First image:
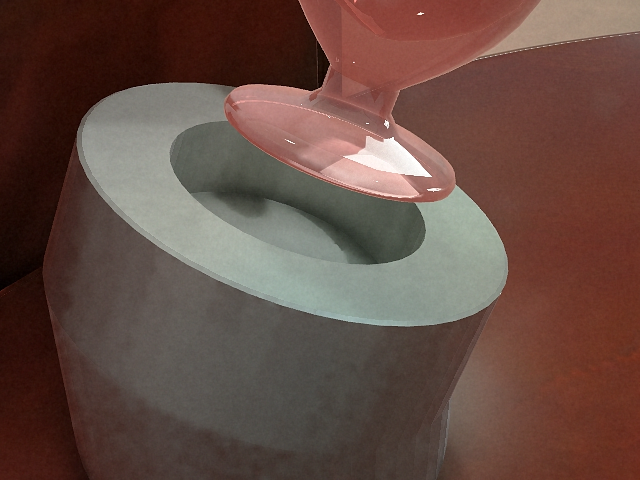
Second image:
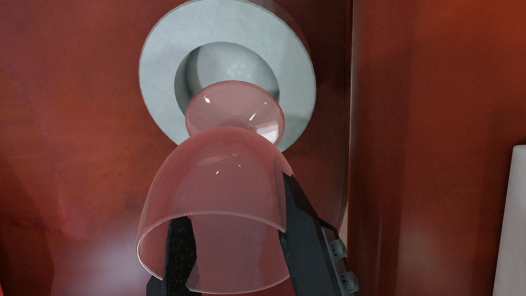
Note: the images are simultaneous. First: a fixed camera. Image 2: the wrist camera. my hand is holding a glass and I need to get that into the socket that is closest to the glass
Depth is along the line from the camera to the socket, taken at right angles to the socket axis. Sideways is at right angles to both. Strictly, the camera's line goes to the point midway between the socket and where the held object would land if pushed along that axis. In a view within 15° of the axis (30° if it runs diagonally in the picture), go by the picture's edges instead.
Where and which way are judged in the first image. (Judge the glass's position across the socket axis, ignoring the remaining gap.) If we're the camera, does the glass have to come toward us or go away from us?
toward us
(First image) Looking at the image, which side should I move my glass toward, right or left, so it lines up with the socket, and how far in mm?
Left, 5.3 mm
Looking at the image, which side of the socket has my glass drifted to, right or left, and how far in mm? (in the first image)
Right, 5.3 mm
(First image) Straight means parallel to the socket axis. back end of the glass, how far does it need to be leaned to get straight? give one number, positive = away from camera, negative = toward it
-7°
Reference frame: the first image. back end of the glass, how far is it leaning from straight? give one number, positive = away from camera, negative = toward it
+7°
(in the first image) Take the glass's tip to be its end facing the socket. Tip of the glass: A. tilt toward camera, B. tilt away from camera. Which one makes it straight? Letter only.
B
